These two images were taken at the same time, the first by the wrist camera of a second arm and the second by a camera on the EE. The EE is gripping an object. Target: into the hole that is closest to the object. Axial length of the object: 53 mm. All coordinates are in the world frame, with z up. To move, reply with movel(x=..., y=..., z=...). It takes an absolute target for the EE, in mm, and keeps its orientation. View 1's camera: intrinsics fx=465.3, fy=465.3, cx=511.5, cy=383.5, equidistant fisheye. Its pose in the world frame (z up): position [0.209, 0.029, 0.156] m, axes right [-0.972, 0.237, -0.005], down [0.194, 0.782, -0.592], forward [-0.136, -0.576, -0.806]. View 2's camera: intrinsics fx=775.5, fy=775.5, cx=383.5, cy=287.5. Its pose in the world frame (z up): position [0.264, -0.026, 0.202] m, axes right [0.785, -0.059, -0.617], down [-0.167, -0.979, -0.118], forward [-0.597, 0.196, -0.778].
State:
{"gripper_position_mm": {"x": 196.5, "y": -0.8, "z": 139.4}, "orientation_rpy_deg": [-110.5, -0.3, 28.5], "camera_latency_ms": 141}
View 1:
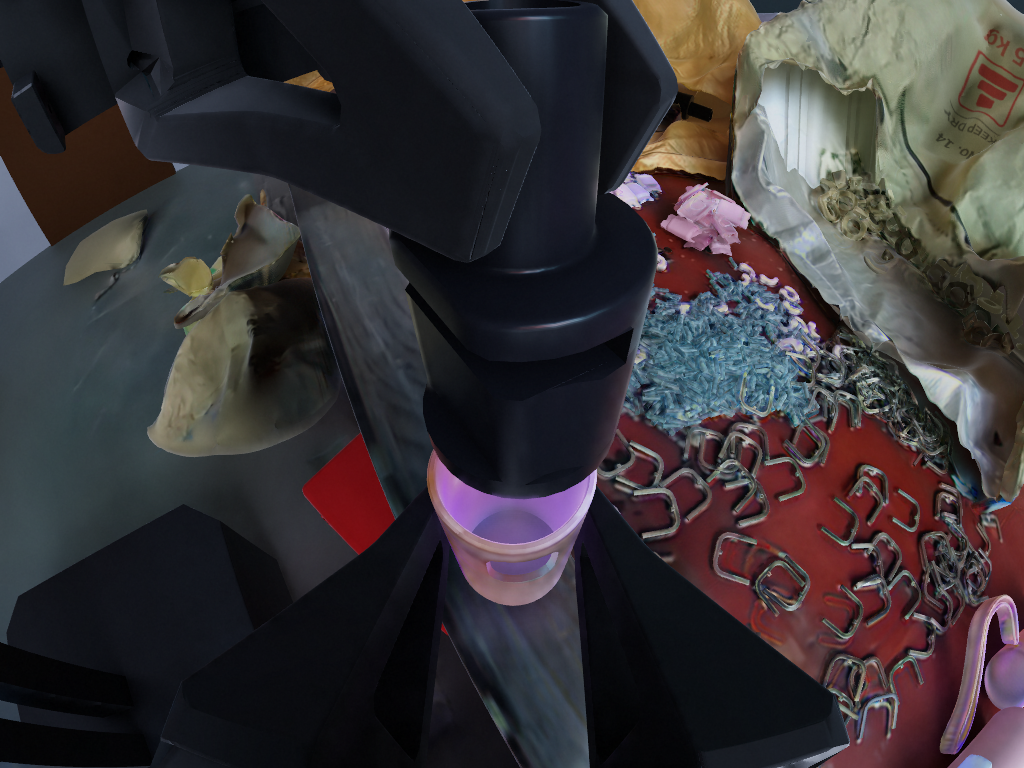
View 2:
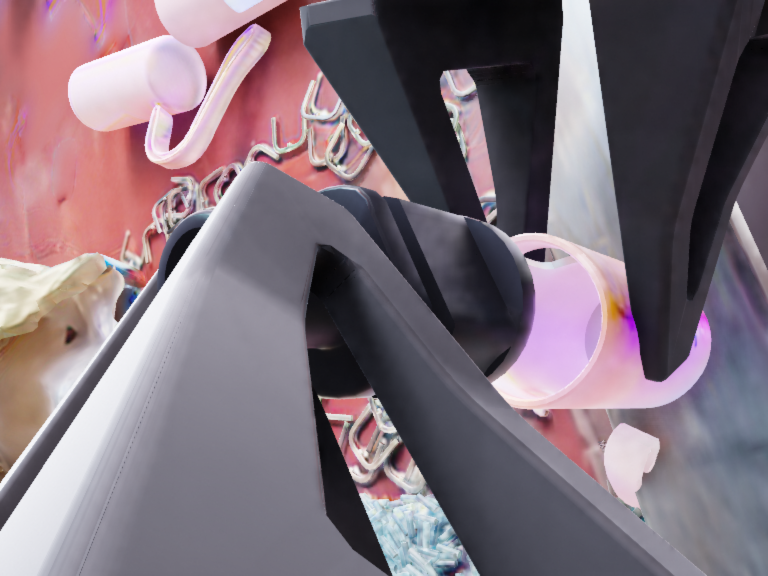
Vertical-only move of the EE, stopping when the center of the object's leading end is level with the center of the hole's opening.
movel(x=196.5, y=-0.8, z=120.3)
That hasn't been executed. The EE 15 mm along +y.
movel(x=196.5, y=14.2, z=139.4)
